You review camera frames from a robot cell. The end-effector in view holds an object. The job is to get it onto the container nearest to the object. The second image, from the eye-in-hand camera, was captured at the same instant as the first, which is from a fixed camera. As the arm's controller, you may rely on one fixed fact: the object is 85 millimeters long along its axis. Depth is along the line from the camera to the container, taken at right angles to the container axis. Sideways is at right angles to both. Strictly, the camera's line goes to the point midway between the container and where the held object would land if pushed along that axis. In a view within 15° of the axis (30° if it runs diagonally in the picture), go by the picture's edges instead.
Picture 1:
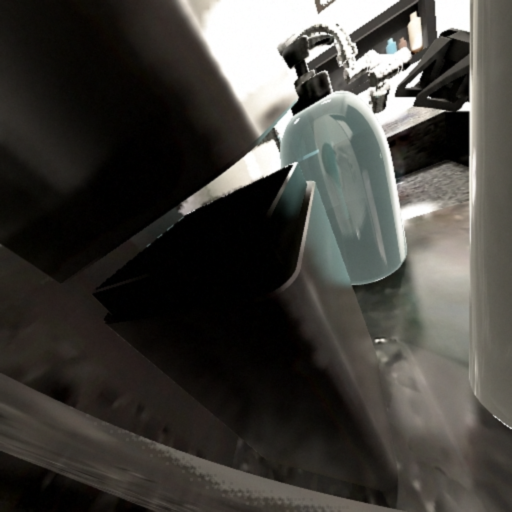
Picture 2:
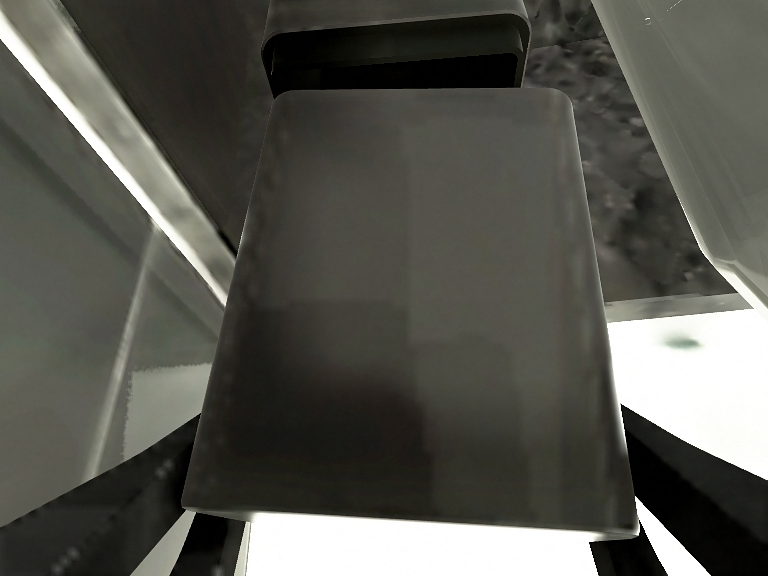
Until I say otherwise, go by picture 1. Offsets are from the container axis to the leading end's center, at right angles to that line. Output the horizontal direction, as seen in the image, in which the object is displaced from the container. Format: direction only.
right
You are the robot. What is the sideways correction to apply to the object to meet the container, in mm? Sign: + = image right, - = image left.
-2 mm
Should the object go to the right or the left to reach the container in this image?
The left
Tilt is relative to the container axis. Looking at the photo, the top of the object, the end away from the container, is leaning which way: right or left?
left
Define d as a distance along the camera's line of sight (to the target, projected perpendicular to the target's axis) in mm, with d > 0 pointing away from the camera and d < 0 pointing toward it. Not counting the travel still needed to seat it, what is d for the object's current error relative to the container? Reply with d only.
-4
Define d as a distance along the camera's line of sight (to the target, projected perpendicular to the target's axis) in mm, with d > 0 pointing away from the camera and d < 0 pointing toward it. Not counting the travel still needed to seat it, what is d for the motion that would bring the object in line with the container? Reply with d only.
4
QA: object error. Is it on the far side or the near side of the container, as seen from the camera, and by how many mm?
Near side, 4 mm
